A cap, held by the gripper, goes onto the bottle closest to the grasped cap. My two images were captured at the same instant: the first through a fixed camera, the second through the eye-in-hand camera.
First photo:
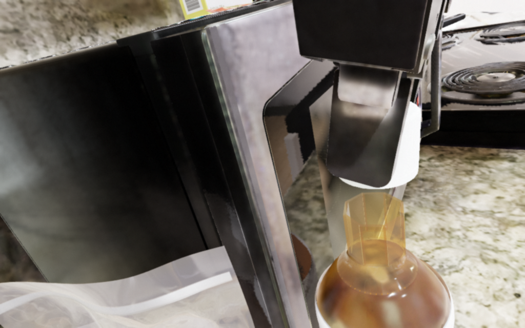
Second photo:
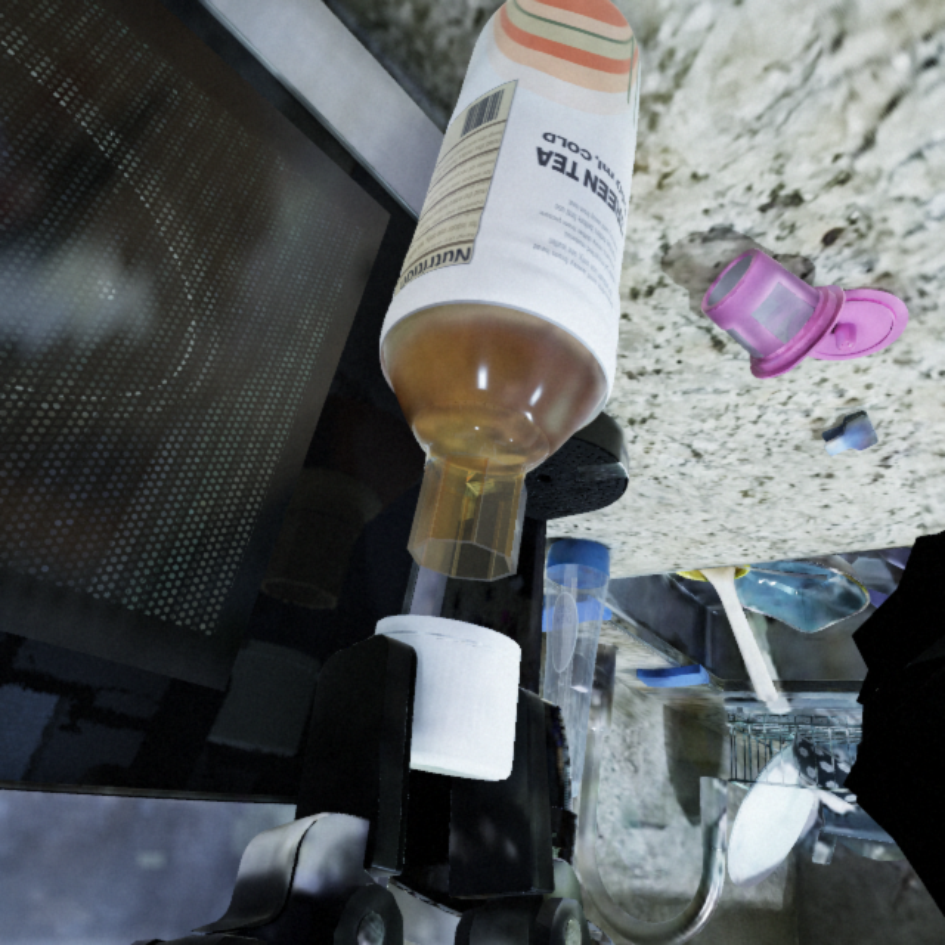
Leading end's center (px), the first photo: (375, 168)
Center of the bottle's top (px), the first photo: (372, 208)
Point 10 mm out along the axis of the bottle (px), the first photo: (371, 188)
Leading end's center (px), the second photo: (448, 638)
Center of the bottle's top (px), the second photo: (461, 561)
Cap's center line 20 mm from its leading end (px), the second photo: (429, 738)
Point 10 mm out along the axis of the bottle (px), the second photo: (454, 602)
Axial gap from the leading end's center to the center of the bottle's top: 19 mm
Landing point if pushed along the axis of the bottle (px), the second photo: (463, 557)
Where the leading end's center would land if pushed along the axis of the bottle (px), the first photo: (378, 206)

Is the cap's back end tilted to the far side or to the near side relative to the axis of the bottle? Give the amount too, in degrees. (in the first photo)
0°

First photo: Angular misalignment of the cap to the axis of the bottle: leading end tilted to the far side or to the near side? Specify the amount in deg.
0°

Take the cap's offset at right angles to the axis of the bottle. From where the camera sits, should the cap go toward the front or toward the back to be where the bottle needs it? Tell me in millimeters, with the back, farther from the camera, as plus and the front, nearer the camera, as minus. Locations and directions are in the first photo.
-1 mm

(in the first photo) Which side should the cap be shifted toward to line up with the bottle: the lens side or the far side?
the lens side

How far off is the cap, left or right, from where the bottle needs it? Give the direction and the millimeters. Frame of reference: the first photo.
2 mm right

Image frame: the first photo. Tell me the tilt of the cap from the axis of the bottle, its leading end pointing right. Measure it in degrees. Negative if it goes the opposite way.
-1
